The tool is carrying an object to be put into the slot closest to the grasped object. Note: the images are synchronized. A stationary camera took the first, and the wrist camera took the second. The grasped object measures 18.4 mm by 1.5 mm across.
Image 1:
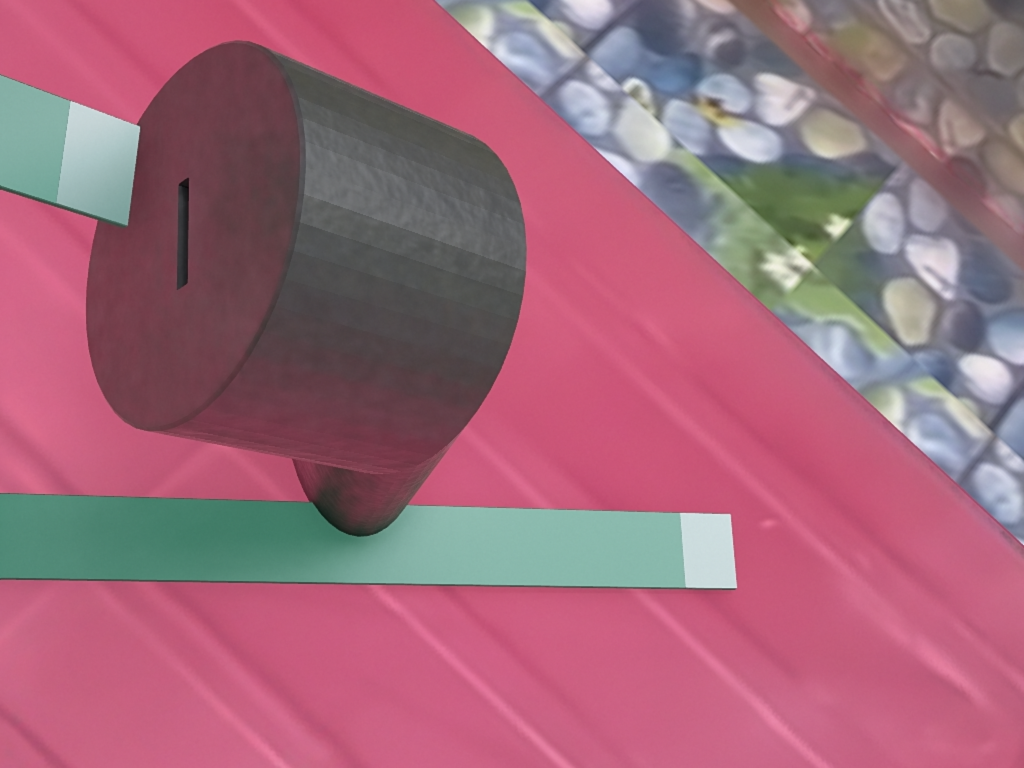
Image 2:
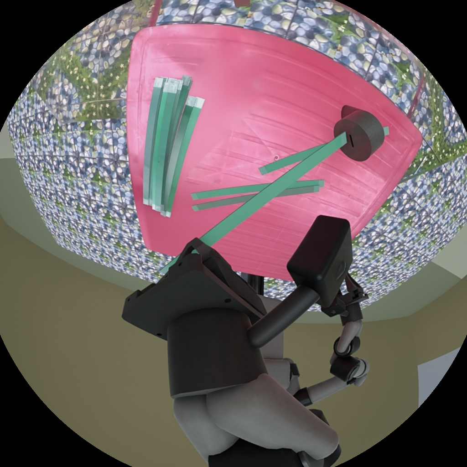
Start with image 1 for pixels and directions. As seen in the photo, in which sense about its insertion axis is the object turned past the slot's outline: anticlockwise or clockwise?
clockwise
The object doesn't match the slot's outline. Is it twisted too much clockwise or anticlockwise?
clockwise
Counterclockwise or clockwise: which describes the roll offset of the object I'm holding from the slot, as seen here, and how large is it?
Clockwise, 9.5°.
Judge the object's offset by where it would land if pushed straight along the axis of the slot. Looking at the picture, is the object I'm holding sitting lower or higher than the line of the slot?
higher
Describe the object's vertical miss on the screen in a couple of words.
Too far up
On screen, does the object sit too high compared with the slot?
Yes
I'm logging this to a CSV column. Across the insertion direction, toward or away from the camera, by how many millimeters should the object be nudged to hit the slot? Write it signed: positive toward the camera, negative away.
7.2
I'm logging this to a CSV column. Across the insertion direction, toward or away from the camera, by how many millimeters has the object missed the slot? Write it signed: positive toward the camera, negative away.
-7.2
